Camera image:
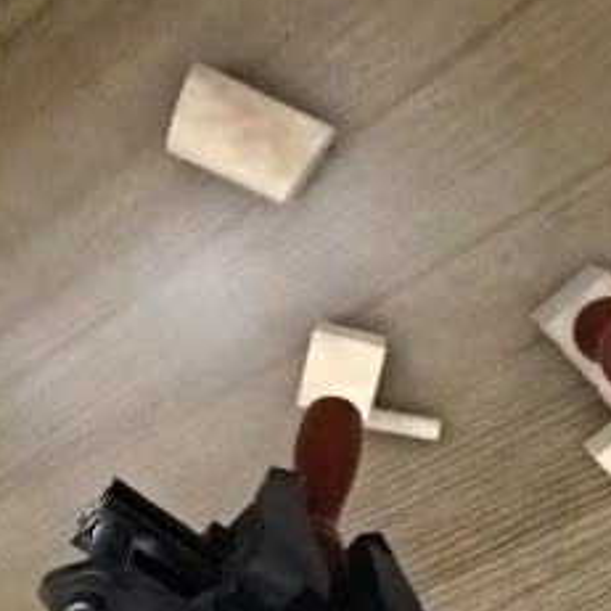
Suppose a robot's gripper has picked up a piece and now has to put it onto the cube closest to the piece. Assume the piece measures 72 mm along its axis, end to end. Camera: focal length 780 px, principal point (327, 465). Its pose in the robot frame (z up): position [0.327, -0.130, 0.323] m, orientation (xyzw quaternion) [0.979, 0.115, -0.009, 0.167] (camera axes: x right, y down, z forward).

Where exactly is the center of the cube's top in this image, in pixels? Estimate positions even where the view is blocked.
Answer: (340, 377)
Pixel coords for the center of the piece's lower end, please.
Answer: (333, 420)
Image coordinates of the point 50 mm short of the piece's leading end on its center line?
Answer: (314, 527)
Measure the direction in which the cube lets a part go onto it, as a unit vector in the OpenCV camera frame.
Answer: [0.06, -0.32, 0.94]
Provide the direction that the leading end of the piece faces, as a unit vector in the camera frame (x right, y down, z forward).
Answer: [0.10, -0.56, 0.82]
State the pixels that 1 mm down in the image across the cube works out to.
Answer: 2.6
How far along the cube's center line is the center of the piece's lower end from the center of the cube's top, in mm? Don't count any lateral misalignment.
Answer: Can't tell exactly from nearly end-on: probably 49 to 80 mm. A look from the side would help.
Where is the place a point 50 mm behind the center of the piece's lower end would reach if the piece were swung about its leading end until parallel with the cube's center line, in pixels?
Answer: (322, 478)
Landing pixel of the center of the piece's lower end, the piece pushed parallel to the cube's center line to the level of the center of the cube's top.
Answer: (343, 366)
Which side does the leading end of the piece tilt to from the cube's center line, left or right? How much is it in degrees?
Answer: right, 2°
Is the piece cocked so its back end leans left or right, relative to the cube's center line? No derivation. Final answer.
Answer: left
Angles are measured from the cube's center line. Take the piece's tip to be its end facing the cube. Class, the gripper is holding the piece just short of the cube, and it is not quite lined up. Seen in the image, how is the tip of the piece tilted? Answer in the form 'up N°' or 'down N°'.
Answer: up 15°
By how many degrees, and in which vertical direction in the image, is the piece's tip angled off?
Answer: 15° up
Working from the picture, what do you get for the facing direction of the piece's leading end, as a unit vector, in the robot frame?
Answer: [-0.02, 0.27, -0.96]
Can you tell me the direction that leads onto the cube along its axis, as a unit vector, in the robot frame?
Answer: [0.00, 0.00, -1.00]
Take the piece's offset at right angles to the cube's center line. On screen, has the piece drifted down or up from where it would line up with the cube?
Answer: Up
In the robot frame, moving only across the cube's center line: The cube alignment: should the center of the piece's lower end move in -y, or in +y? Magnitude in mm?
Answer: -y, 4.4 mm
